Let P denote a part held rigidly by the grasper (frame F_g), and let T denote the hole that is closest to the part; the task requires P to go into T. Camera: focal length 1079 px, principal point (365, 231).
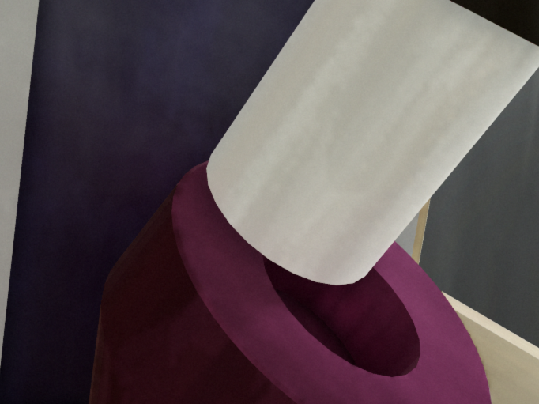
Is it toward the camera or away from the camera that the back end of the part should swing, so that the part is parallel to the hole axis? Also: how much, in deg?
Away, 5°
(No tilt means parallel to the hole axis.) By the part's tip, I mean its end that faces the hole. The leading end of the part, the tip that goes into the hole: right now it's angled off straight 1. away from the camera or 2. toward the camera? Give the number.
1
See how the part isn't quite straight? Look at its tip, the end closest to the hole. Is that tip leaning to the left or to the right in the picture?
Right
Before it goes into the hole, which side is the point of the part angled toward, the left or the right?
It's angled toward the right.
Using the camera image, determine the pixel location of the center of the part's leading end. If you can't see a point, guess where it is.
(291, 212)
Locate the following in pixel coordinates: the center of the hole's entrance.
(343, 296)
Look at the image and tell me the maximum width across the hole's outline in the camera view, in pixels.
201 px
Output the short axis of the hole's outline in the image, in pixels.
91 px
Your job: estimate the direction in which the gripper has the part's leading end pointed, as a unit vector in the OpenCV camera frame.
[-0.55, 0.68, 0.47]
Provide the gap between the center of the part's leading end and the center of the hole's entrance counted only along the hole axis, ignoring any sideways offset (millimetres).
6.3 mm
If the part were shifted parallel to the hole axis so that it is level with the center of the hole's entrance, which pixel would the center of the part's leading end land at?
(273, 232)
